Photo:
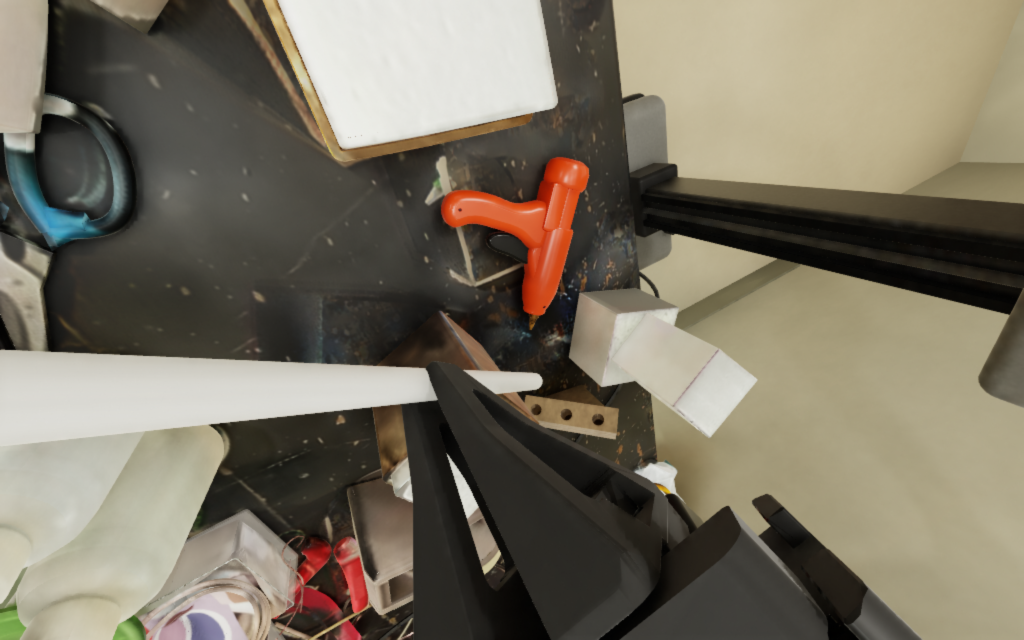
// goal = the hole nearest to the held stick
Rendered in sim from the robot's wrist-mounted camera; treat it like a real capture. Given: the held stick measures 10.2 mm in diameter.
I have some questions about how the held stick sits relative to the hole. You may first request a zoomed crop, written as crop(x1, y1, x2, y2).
crop(500, 330, 600, 430)
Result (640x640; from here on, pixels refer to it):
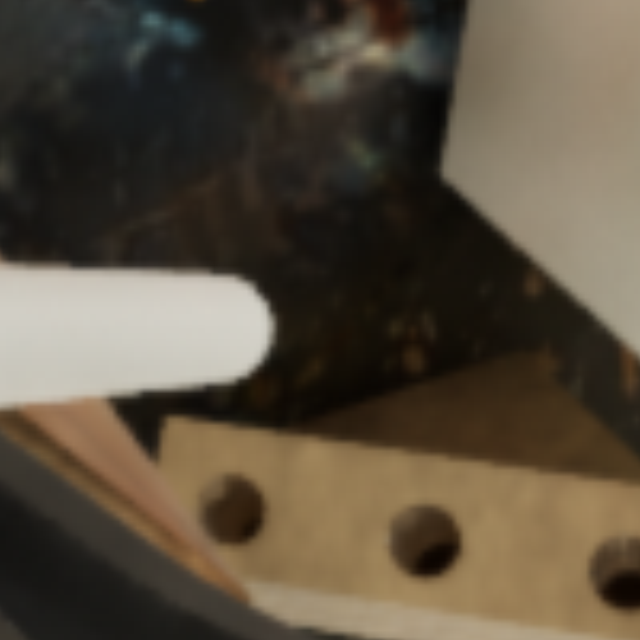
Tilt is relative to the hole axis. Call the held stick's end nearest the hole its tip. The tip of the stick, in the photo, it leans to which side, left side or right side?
right
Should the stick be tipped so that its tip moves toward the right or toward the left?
Its tip should move toward the left.
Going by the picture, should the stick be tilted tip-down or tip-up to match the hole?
tip-down
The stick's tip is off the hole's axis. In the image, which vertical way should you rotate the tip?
Down
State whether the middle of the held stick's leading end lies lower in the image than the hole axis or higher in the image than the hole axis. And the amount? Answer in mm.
0 mm
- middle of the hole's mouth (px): (424, 540)
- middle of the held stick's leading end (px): (222, 328)
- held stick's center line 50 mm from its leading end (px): (39, 333)
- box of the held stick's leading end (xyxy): [172, 275, 273, 381]
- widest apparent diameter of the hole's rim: 76 px
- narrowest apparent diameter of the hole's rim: 72 px
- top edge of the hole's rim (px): (421, 503)
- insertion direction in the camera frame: [0.23, 0.38, 0.89]
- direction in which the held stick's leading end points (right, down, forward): [0.34, 0.15, 0.93]
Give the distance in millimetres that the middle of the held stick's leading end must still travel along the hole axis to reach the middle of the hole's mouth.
Unclear from nearly end-on: probably 114 to 152 mm. A look from the side would help.
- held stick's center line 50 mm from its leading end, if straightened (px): (109, 180)
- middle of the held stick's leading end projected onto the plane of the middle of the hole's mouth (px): (386, 542)
